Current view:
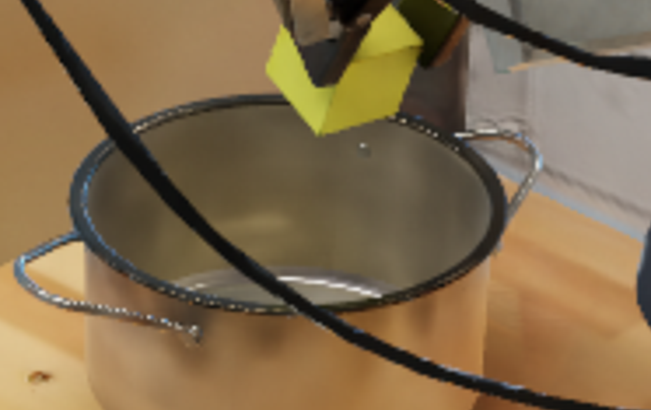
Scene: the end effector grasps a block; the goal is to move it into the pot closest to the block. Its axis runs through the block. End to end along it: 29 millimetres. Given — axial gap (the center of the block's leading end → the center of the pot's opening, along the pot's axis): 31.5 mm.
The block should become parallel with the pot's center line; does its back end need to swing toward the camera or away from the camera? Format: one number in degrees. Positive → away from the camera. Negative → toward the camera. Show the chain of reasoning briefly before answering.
Lower end at [330, 93]
10 mm back along its center line: [339, 68]
If it were straight, that would be at [331, 63]
The difference has a component of 3.7 px toward the camera
At about 1.65 px/mm, that's 3.7 / 1.65 = 2.2 mm
Its back end leans asin(2.2 / 10) = 13° that way, so its lower end points away from the camera
So: 13
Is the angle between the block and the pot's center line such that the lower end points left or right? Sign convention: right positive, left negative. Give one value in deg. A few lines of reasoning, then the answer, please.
Lower end at [330, 93]
10 mm back along its center line: [339, 68]
If it were straight, that would be at [331, 63]
The difference has a component of 8.3 px right
At about 3.43 px/mm, that's 8.3 / 3.43 = 2.4 mm
Its back end leans asin(2.4 / 10) = 14° that way, so its lower end points left
So: -14
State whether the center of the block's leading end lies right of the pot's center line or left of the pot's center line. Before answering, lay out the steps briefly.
Lower end at [330, 93], pot at [288, 198]
Gap along the axis ≈ 31.5 mm
Pushed straight in, it lands at [327, 186]
Its miss has a component of 38.3 px right
Scale that way ≈ 3.4 px/mm
Offset = 38.3 / 3.4 = 11.3 mm
So: Right
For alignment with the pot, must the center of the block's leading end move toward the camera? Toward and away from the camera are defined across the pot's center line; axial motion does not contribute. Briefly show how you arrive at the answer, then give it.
Lower end at [330, 93], pot at [288, 198]
Gap along the axis ≈ 31.5 mm
Pushed straight in, it lands at [327, 186]
Its miss has a component of 13.2 px away from the camera
Scale that way ≈ 1.69 px/mm
Offset = 13.2 / 1.69 = 7.8 mm
So: Yes
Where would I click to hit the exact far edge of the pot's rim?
[292, 99]
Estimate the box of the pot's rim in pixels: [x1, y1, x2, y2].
[85, 99, 491, 303]
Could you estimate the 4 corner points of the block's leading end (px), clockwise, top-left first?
[263, 71], [342, 49], [396, 114], [318, 137]
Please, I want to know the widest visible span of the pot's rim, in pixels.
407 px
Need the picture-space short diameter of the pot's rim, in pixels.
203 px
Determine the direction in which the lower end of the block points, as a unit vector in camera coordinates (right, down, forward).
[-0.27, 0.70, 0.66]
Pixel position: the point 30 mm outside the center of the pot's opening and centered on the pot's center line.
[291, 109]
